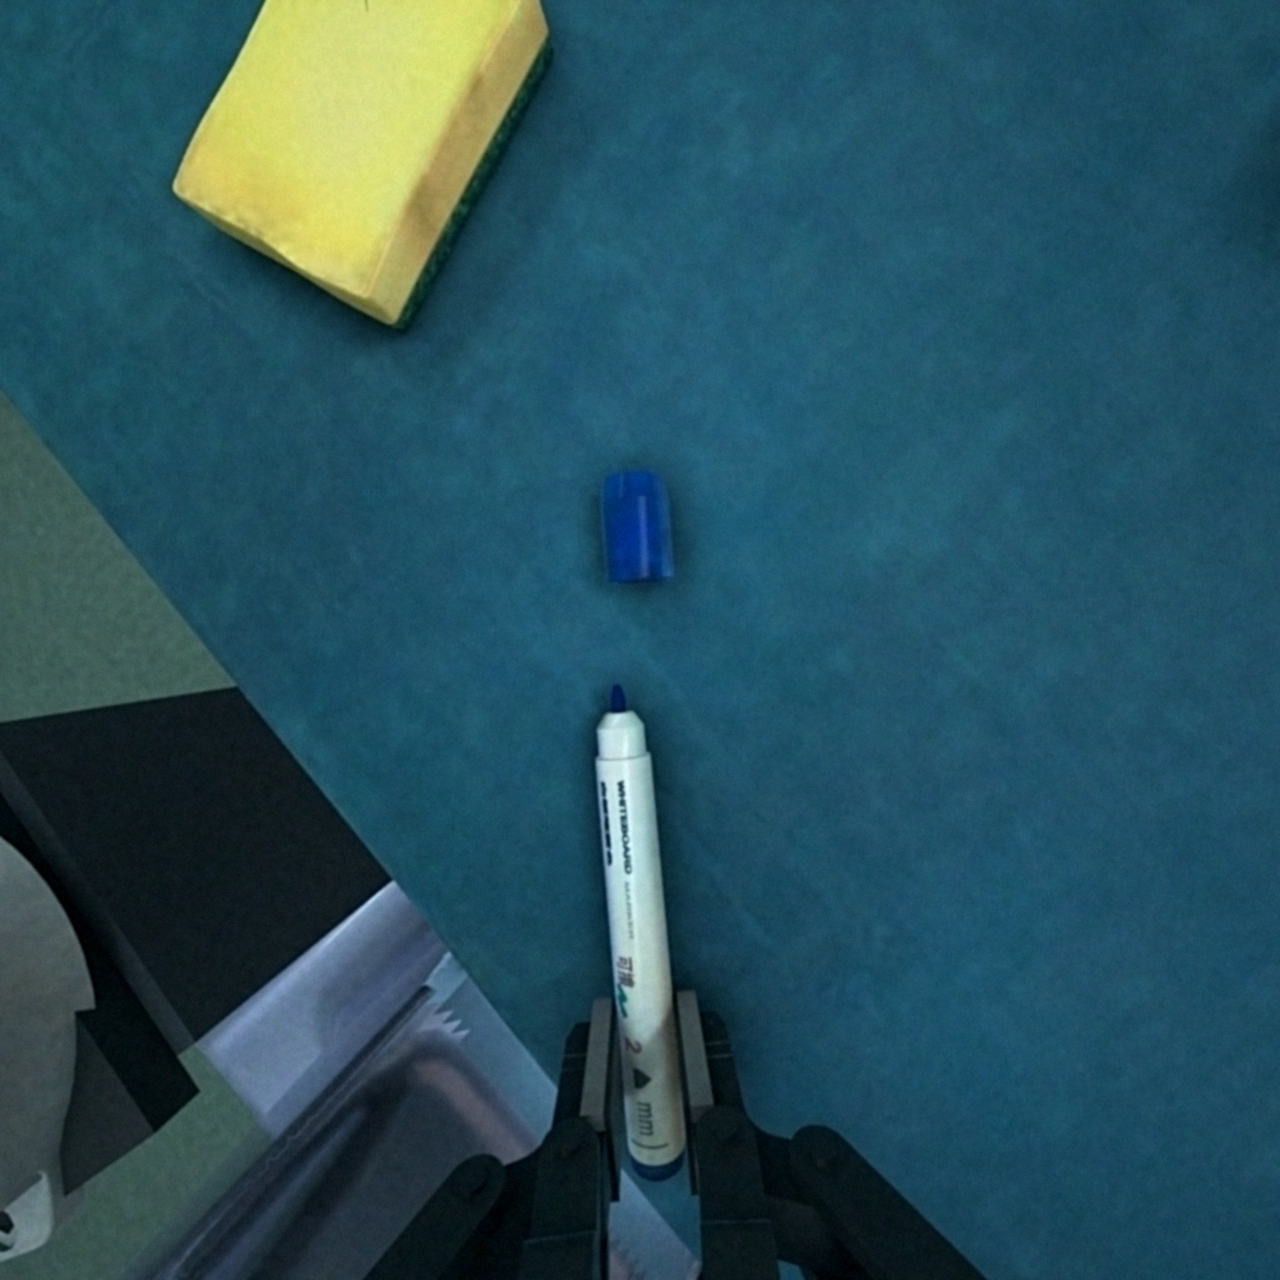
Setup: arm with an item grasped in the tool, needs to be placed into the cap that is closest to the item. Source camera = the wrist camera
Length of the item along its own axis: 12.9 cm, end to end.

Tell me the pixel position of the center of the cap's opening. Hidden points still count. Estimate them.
[640, 581]

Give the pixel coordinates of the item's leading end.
[616, 684]

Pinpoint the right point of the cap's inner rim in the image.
[664, 579]

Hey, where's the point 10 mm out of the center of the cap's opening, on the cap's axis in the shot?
[643, 616]

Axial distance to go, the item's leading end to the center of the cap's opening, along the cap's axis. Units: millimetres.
28.8 mm

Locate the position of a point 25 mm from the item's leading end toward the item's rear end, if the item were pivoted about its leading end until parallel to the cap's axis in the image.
[623, 770]

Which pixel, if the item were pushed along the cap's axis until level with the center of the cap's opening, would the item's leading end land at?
[608, 583]

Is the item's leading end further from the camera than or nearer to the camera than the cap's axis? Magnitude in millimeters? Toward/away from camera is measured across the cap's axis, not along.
Unclear from this view: somewhere between 5.0 mm nearer and 15.0 mm further. A closer look or another angle would help.

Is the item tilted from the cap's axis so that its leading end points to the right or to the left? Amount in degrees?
1° left

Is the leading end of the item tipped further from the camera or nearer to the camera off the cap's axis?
Further

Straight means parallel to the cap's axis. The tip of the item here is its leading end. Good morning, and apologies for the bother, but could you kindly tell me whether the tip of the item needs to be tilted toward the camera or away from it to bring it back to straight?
Toward

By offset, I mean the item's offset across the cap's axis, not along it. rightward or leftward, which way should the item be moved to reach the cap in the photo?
rightward
